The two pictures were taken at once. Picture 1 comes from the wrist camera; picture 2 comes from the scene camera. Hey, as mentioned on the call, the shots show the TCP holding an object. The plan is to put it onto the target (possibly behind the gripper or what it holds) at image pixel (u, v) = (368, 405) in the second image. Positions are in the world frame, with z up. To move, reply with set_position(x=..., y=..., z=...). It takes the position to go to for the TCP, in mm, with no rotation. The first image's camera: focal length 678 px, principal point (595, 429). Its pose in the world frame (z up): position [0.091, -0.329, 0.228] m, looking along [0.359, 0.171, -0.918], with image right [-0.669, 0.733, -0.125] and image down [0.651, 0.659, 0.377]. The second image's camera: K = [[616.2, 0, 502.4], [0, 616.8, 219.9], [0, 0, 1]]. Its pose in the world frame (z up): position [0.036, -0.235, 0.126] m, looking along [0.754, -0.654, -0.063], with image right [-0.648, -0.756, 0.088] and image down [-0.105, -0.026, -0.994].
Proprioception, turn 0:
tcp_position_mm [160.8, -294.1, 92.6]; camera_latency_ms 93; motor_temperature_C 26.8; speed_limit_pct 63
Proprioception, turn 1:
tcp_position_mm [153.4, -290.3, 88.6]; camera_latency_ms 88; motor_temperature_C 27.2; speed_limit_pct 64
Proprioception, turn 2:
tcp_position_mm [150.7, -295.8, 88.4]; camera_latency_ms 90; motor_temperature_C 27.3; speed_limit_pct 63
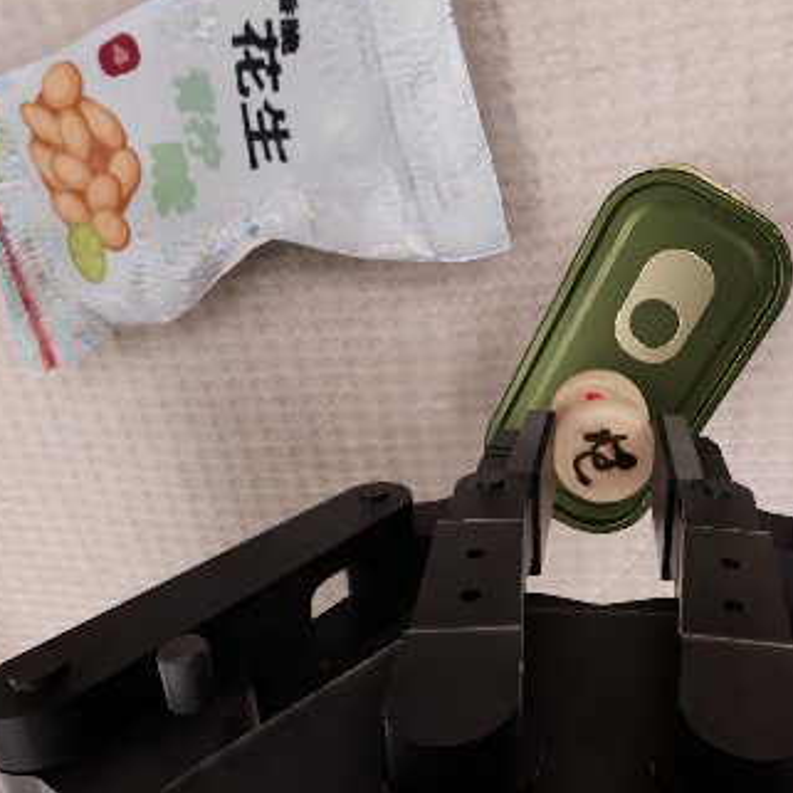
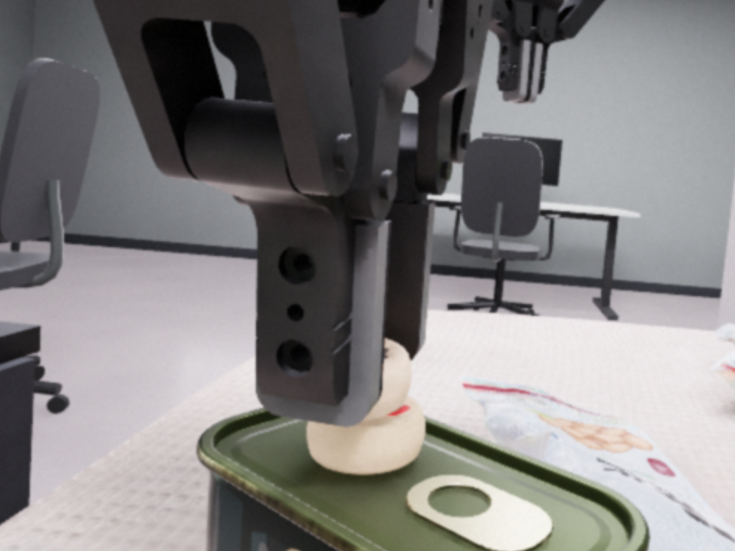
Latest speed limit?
63%
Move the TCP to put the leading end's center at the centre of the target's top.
set_position(x=149.7, y=-299.7, z=86.4)
